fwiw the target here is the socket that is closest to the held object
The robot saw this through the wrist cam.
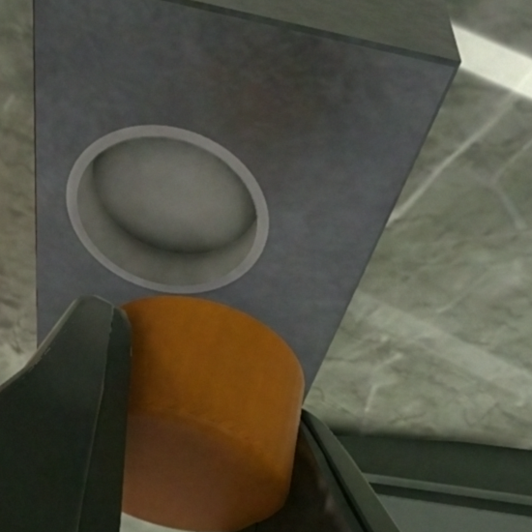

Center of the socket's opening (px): x=165, y=217
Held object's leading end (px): x=195, y=372
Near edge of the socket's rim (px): x=184, y=140
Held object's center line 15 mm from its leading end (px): x=167, y=475
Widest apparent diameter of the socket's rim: 185 px
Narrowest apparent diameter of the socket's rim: 143 px
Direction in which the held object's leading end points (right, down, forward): [0.22, -0.68, 0.69]
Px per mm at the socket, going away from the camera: 4.6
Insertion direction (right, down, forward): [0.18, -0.66, 0.73]

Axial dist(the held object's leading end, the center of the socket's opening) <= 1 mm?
No
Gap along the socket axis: 32.5 mm
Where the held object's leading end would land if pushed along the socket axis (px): x=229, y=222

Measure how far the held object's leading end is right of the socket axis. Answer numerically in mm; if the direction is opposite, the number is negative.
10.6

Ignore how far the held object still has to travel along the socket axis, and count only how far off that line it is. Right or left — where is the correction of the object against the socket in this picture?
Left

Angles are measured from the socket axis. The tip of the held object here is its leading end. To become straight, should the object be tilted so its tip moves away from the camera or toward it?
It should be tilted so its tip moves away from the camera.

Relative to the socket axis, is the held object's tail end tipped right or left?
Left

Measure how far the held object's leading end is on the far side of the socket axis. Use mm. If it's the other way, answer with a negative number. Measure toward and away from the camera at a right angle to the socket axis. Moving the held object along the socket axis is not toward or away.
-2.8

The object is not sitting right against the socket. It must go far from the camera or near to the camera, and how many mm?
Far from the camera, by 2.8 mm.
